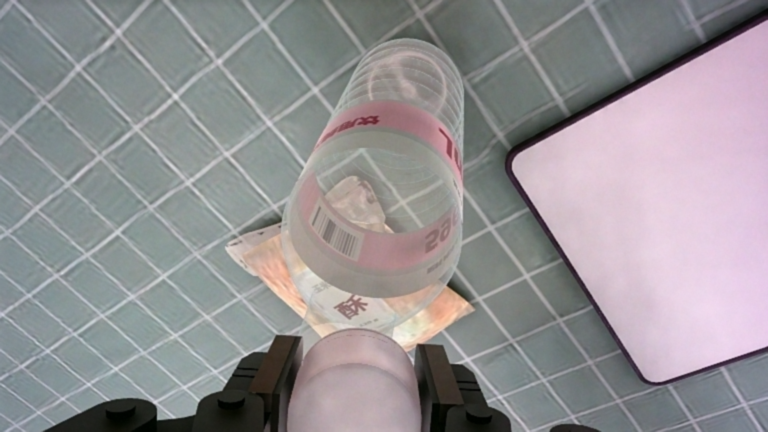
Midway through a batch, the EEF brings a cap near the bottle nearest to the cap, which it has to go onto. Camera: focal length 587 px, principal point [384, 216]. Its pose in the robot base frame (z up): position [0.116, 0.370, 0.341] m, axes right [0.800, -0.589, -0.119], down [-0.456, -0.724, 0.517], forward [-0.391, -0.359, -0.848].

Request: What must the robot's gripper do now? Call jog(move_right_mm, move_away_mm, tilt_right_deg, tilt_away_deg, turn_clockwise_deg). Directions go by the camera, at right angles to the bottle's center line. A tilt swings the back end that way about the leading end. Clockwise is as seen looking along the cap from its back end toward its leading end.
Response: jog(-5.7, 0.3, -3, 22, 0)
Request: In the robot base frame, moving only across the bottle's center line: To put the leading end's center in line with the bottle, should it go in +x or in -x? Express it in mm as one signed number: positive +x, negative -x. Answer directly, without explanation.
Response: -4
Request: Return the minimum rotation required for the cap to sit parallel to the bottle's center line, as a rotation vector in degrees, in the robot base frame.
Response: [13, -18, 0]
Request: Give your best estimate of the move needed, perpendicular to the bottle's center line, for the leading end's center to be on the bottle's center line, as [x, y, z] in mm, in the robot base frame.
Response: [-4.0, 4.0, 0.0]
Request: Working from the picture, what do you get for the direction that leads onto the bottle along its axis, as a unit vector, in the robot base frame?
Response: [0.00, 0.00, -1.00]
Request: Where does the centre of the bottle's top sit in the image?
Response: [340, 359]
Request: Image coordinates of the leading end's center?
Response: [356, 383]
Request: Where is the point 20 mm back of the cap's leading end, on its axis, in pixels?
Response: [354, 423]
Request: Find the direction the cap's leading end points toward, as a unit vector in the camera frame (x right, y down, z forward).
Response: [-0.02, -0.18, 0.98]
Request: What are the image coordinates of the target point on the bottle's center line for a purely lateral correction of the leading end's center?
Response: [335, 379]
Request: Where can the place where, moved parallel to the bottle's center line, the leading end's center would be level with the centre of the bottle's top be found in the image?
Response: [360, 363]
